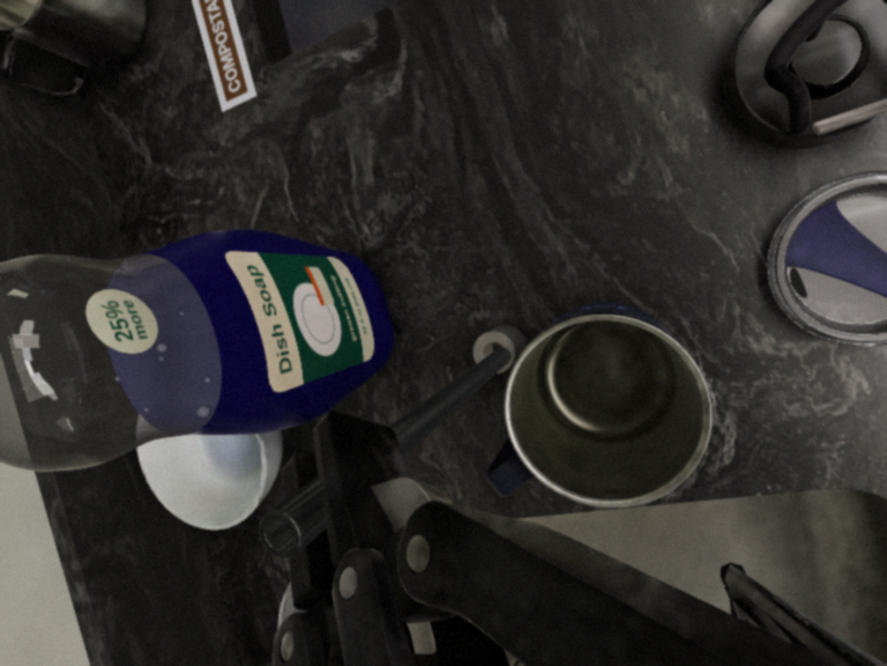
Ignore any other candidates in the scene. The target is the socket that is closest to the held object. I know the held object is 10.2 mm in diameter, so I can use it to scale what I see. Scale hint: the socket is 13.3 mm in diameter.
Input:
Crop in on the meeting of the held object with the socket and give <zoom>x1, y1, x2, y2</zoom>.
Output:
<zoom>430, 290, 550, 410</zoom>
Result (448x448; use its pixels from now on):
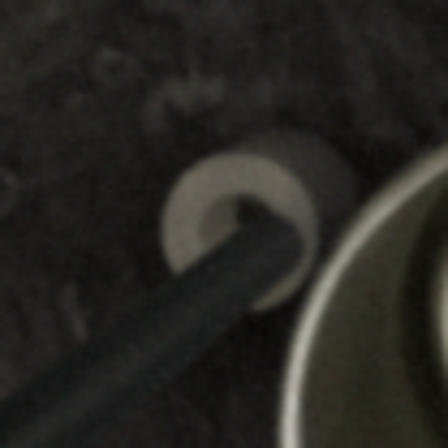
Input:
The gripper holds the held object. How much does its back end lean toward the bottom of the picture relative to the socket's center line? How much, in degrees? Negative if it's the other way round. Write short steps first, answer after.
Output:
Leading end at (272, 245)
50 mm back along its center line: (193, 308)
If it were straight, that would be at (196, 305)
The difference has a component of 3.6 px toward the bottom of the picture
At about 7.32 px/mm, that's 3.6 / 7.32 = 0.5 mm
Its back end leans asin(0.5 / 50) = 1° that way, so its leading end points toward the top of the picture
So: 1
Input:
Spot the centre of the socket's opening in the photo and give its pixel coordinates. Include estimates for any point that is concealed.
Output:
(239, 233)
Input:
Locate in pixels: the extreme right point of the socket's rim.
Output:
(279, 235)
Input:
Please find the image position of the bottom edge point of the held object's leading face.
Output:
(271, 277)
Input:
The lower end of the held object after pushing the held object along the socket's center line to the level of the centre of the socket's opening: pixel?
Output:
(274, 243)
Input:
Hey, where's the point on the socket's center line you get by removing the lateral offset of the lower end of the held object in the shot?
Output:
(236, 235)
